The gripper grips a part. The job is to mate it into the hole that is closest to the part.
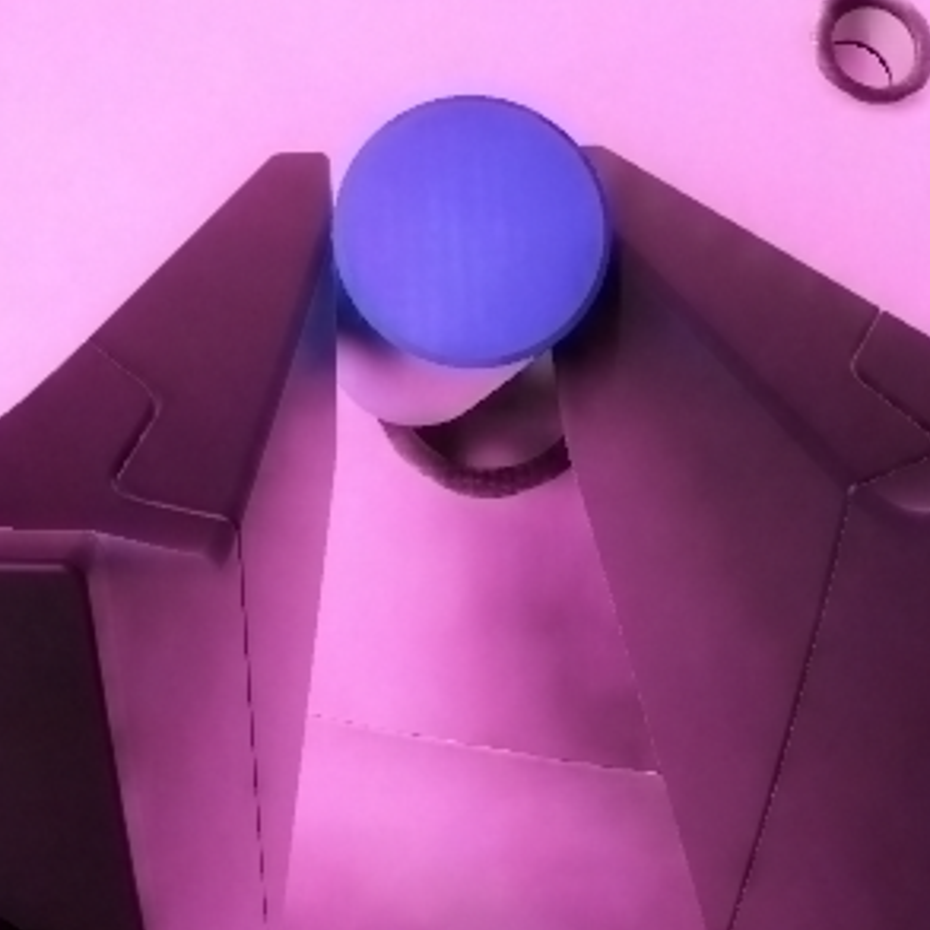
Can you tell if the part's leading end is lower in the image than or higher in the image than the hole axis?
higher
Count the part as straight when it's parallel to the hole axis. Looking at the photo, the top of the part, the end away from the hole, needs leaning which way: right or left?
left
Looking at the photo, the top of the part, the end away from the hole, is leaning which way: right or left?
right
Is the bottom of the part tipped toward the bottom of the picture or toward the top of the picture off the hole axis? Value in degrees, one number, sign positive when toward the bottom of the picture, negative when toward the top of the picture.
-5
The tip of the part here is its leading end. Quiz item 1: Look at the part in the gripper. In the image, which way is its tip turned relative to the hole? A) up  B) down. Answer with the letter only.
A
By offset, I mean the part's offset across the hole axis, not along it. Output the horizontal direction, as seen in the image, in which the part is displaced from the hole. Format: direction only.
left
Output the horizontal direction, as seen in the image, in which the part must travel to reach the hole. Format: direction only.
right
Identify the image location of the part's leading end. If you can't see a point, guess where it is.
(415, 336)
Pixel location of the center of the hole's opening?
(490, 373)
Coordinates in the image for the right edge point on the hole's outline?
(586, 369)
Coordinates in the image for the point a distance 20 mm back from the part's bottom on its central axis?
(433, 303)
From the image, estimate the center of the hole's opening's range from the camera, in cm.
13.7 cm
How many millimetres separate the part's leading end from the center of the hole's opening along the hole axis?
Can't tell exactly from nearly end-on: roughly 0 to 13 mm. A look from the side would settle it.
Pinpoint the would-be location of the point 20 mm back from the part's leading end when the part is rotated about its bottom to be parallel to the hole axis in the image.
(413, 280)
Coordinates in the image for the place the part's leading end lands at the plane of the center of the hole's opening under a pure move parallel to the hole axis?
(415, 340)
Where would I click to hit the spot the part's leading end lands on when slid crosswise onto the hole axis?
(491, 369)
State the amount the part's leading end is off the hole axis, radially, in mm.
7
